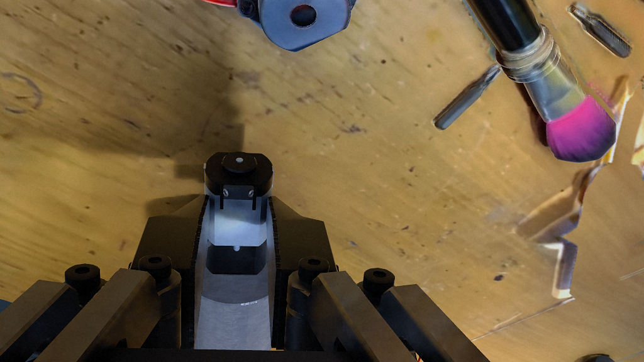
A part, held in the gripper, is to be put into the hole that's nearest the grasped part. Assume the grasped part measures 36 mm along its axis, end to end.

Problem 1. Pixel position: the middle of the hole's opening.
[235, 254]
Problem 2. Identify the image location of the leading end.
[236, 249]
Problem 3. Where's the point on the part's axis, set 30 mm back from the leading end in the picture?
[239, 176]
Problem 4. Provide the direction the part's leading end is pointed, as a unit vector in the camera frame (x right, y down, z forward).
[-0.11, 0.78, 0.62]
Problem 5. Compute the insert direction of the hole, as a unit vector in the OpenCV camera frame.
[-0.12, 0.68, 0.72]
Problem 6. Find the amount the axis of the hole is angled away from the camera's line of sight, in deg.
36.4°
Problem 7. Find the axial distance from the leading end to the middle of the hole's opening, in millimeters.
2.4 mm
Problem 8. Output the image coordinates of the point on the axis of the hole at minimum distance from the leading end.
[235, 250]
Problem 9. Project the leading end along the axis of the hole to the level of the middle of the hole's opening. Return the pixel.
[236, 253]
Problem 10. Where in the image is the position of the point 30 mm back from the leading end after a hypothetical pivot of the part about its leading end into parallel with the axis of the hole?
[239, 186]
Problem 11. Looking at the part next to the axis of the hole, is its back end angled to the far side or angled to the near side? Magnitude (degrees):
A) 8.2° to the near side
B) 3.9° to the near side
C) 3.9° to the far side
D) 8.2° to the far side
D
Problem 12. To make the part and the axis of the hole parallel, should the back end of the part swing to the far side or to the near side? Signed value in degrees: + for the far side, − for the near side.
-8.2
